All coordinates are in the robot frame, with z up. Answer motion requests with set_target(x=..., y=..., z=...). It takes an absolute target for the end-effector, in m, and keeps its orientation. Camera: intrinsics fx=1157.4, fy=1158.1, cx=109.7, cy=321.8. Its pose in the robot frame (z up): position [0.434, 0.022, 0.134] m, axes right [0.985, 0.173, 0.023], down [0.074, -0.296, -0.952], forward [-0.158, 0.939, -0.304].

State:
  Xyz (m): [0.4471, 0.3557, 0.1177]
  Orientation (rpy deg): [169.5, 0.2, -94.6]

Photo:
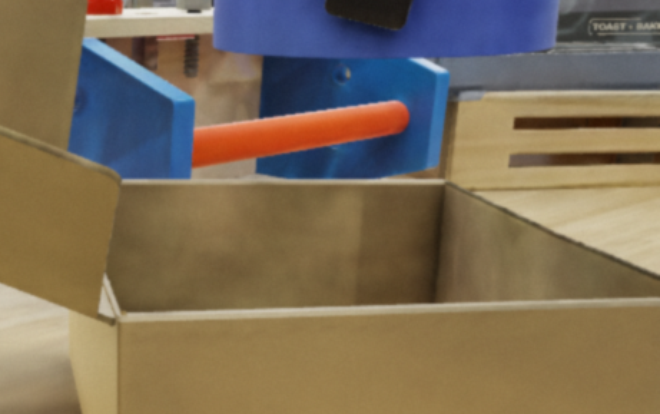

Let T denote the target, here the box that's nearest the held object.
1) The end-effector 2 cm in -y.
set_target(x=0.4471, y=0.3357, z=0.1177)
